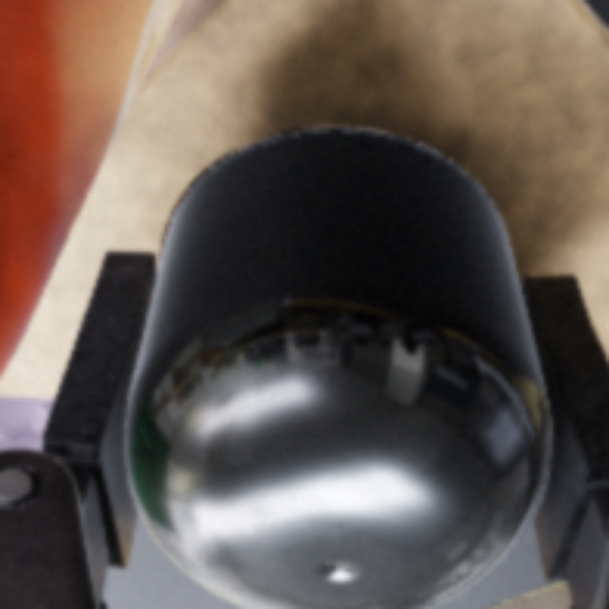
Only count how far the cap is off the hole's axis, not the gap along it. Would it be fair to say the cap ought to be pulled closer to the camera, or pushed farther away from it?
pushed
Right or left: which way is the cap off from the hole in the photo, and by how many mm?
Right, 0.8 mm
